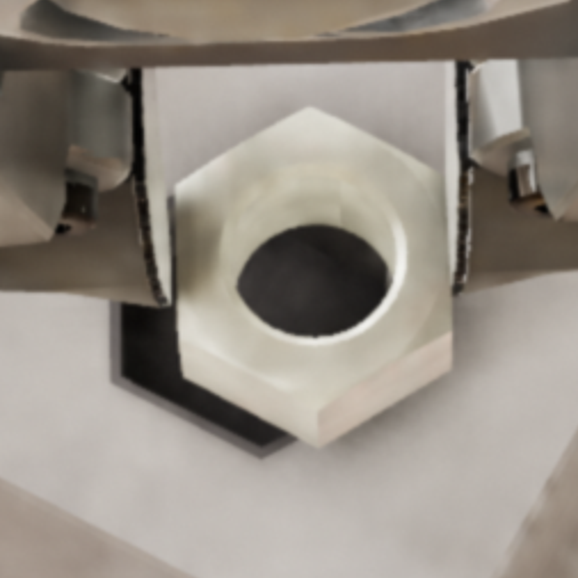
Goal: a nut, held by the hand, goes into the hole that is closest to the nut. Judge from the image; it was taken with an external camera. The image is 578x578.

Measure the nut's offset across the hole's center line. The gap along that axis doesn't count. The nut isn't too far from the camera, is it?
No, it isn't.
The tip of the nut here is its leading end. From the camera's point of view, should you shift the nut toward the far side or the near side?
The far side
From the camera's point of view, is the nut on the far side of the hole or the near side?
The near side
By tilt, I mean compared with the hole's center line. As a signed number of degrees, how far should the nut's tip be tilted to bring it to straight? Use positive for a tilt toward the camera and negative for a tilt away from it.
+12.8°
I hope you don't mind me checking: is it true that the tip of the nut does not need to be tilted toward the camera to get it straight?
No
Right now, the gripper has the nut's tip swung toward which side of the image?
Right
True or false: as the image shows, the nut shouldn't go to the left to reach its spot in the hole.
False
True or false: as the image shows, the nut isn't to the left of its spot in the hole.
True
